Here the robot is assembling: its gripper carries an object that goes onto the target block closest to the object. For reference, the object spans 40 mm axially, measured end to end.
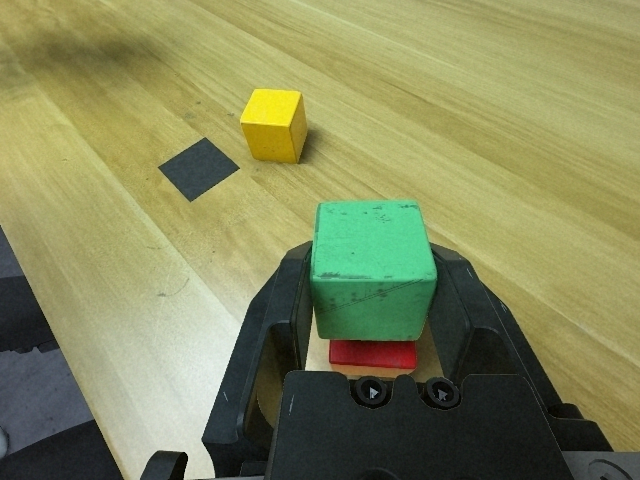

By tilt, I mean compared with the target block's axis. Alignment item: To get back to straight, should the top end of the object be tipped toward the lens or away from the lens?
The top end should be tipped 15° toward the lens.
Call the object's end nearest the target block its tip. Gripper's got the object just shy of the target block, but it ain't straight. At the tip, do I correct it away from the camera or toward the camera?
Away
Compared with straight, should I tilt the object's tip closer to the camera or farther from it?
Farther from the camera.
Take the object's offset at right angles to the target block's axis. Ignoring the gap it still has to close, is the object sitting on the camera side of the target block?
No
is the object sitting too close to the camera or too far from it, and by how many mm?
too far from the camera, 4.5 mm
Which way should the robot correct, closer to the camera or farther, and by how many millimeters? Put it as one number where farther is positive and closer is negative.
-4.5 mm
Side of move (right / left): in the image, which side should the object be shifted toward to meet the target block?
Right
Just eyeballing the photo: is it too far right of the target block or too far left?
It's too far left.
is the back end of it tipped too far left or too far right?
left
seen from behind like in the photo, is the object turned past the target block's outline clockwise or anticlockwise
anticlockwise
